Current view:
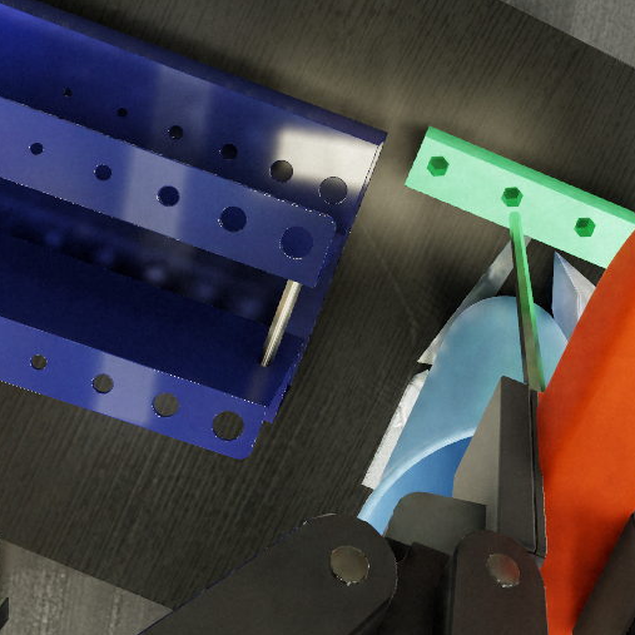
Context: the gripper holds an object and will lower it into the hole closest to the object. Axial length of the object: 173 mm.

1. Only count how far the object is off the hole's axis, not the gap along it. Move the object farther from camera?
No

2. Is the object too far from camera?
Yes

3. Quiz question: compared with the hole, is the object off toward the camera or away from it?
Away from it

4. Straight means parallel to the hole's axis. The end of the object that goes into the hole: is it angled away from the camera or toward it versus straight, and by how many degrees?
Away from the camera, 2°
